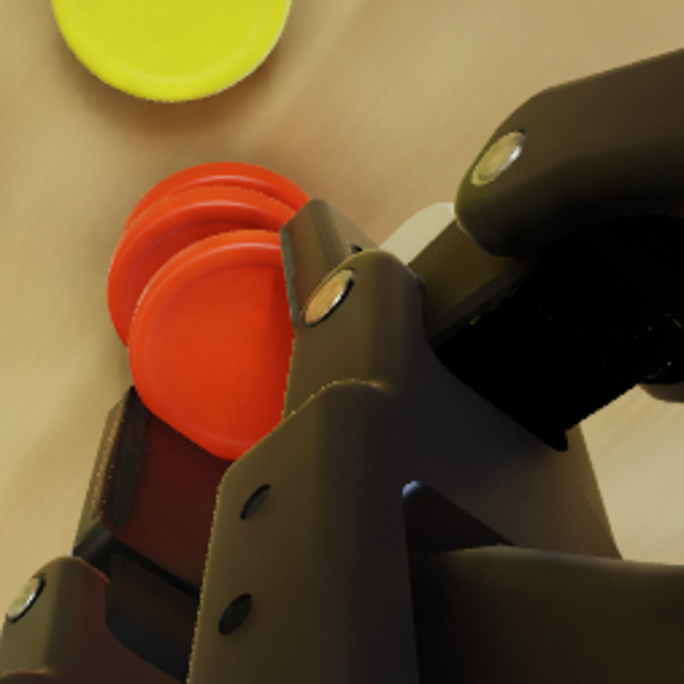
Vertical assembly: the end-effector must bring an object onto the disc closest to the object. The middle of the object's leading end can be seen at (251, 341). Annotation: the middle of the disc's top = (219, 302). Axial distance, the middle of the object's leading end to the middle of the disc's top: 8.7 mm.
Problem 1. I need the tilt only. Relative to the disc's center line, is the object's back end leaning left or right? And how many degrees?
Left, 1.4°
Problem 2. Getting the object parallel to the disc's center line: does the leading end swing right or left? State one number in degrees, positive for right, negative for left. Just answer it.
-1.4
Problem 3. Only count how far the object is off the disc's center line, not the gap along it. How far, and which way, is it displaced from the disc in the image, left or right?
3.9 mm right
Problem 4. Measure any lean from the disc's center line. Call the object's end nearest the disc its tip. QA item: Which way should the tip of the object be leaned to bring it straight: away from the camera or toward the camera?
The tip should be leaned 11.2° toward the camera.
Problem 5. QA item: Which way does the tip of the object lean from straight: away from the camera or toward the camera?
The tip leans 11.2° away from the camera.
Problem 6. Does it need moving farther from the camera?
No.
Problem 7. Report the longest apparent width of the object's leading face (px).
239 px
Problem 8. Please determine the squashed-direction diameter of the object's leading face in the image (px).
216 px
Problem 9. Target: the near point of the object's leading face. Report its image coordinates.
(244, 228)
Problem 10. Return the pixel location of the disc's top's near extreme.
(211, 200)
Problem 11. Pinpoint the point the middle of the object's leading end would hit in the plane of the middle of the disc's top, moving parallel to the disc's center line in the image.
(248, 307)
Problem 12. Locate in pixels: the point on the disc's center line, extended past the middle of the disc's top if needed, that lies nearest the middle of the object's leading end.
(221, 337)
